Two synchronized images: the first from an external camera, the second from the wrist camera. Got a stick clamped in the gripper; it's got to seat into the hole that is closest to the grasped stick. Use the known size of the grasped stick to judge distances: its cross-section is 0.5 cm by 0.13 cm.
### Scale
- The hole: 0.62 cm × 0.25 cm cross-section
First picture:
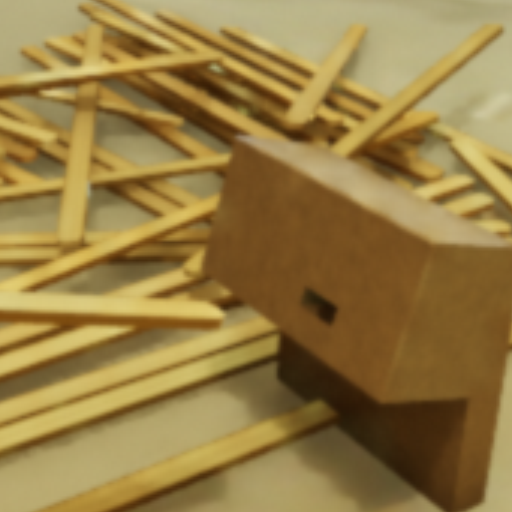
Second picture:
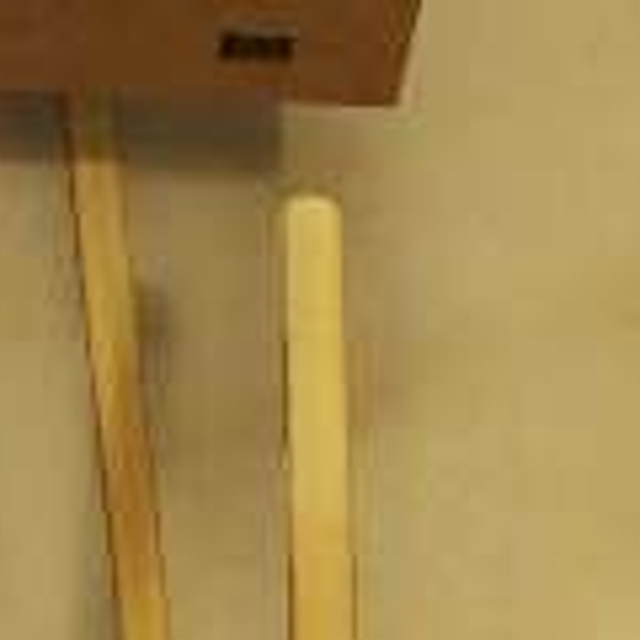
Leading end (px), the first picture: [219, 315]
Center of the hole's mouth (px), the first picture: [318, 306]
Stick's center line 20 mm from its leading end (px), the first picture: [47, 308]
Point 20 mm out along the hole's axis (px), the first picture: [180, 304]
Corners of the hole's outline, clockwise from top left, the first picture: [305, 286], [337, 307], [331, 327], [300, 305]
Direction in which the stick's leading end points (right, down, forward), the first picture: [0.87, 0.04, 0.49]
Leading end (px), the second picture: [310, 202]
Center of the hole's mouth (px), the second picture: [255, 48]
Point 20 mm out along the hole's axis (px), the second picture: [287, 235]
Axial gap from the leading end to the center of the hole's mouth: 16 mm
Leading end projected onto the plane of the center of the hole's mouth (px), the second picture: [284, 50]
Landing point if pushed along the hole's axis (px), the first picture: [331, 315]
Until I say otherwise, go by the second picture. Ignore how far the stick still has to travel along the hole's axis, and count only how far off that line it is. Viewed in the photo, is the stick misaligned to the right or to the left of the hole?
Right
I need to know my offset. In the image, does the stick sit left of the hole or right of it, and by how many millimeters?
Right of it, 2 mm
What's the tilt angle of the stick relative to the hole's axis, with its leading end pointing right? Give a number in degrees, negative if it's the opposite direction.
6
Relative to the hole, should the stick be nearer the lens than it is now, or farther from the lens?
Nearer
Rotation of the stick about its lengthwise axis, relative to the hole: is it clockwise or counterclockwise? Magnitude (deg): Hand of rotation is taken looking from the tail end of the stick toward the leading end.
0 deg
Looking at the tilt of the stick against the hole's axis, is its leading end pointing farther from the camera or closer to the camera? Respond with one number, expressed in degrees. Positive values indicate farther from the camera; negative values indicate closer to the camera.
1
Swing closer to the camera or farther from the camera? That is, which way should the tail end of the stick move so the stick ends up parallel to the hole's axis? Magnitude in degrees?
Farther, 1 deg
